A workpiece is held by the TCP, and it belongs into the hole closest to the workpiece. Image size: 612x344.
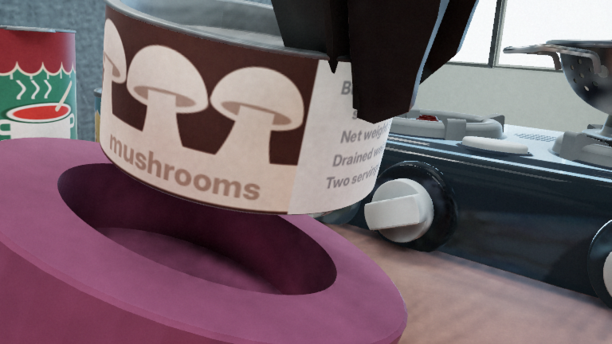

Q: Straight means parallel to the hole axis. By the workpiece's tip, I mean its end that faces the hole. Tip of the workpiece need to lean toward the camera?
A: Yes
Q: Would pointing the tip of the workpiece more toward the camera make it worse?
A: No
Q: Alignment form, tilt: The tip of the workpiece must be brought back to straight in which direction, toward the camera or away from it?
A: The tip must be brought back 12° toward the camera.
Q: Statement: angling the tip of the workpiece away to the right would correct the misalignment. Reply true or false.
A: false
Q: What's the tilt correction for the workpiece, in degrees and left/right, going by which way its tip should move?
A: 12° left
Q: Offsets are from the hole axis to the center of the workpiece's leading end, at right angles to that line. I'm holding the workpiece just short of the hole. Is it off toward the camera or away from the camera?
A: It's off away from the camera.
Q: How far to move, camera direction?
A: 5 mm toward the camera.
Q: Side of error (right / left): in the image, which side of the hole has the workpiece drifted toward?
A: Right
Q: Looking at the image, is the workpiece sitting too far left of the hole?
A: No
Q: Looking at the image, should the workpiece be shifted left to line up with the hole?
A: Yes
